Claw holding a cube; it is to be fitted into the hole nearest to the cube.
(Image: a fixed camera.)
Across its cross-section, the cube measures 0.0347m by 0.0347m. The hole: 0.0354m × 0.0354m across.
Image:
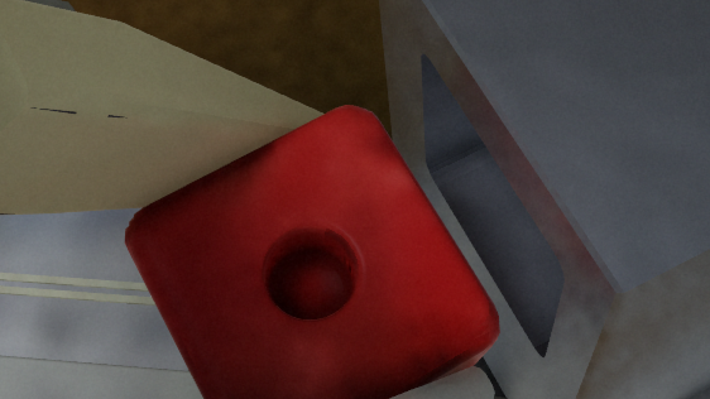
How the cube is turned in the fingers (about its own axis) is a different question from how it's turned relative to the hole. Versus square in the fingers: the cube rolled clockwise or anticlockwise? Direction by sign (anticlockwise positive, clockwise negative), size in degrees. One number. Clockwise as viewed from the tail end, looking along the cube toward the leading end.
1
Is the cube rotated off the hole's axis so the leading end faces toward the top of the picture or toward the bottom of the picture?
up
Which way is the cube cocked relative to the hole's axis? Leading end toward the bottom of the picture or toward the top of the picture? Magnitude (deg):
up, 3 deg
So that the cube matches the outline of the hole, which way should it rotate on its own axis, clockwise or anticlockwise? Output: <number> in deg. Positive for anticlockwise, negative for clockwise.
10
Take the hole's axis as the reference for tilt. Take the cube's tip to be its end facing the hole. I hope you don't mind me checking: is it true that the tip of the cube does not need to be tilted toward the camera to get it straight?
No
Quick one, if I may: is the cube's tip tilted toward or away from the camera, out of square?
Away
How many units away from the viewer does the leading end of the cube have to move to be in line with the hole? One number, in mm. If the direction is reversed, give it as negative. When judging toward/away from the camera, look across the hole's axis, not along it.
0
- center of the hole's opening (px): (484, 211)
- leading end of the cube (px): (422, 240)
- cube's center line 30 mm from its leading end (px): (223, 351)
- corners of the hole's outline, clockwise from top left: (420, 45), (566, 272), (543, 363), (425, 167)
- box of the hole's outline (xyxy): [420, 45, 566, 363]
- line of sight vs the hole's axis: 77 deg
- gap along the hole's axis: 10 mm
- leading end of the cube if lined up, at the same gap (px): (422, 242)
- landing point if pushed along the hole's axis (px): (484, 209)
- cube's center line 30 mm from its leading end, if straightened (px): (218, 340)
